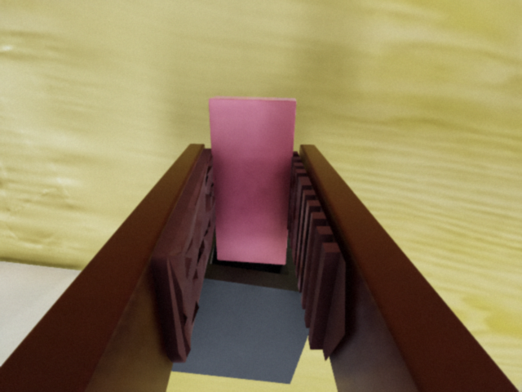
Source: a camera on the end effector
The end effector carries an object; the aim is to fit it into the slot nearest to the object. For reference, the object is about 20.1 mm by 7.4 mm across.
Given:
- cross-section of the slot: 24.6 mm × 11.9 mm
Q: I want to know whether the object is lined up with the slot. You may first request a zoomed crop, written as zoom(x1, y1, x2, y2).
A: zoom(100, 40, 400, 340)
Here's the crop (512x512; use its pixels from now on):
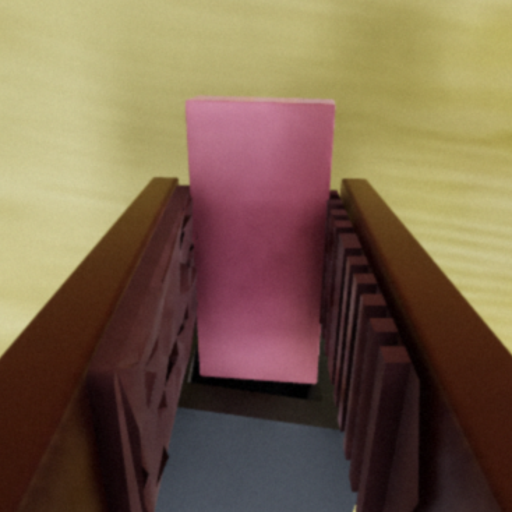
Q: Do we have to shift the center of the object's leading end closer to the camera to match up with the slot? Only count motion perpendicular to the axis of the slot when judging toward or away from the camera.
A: No
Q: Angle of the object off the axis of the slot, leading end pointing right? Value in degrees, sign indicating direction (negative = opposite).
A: 10
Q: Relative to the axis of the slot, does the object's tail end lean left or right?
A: Left
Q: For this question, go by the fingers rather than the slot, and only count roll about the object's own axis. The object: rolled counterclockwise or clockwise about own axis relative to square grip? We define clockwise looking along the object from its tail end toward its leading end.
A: Clockwise
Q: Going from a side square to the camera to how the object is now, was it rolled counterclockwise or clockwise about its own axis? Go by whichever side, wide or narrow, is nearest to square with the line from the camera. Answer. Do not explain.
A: Clockwise
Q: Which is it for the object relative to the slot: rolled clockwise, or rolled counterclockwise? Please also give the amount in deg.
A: Clockwise, 6°
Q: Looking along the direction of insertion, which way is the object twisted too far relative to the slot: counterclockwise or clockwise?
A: clockwise
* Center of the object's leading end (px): (260,367)
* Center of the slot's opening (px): (256,371)
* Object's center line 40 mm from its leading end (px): (262,137)
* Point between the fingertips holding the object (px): (260,246)
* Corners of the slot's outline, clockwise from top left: (196,344), (316,362), (322,402), (187,382)
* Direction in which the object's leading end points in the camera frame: [-0.02, 0.91, 0.41]
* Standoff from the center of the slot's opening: 4 mm
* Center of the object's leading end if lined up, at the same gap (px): (260,352)
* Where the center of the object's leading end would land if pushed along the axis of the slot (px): (255,387)
